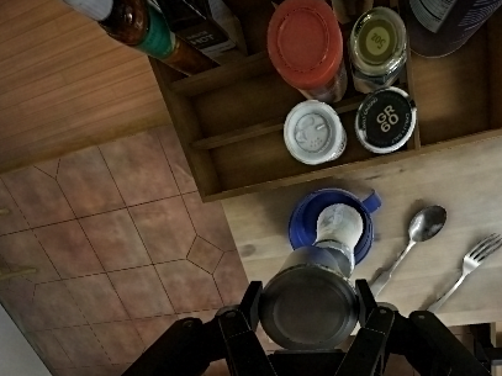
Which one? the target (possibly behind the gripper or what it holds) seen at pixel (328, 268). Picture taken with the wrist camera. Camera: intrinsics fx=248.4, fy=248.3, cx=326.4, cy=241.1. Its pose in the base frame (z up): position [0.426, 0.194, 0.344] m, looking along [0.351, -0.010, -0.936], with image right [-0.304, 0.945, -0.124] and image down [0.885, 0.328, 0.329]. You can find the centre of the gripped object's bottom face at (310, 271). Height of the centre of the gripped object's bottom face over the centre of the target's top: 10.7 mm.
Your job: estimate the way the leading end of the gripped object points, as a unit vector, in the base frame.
[0.08, -0.16, -0.98]

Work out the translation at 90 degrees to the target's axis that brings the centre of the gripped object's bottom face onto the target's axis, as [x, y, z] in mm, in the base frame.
[-3.6, 13.7, 0.0]

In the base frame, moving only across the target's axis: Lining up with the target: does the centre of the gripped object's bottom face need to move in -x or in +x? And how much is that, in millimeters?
-x, 3.6 mm

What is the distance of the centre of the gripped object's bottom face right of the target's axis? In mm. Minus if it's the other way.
-13.7

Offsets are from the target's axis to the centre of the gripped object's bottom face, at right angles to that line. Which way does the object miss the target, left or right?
left

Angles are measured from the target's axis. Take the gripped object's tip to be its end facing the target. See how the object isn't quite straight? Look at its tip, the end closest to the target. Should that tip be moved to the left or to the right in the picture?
Right

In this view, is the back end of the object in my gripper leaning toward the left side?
No

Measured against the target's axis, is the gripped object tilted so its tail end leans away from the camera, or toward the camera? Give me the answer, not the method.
Toward

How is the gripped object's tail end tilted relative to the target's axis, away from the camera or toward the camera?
Toward
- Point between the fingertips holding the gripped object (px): (309, 288)
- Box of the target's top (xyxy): [304, 245, 352, 289]
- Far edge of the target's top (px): (321, 288)
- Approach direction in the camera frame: [0.12, -0.33, 0.94]
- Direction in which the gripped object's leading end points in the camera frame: [-0.05, -0.30, 0.95]
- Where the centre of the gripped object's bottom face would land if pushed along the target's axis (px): (312, 266)
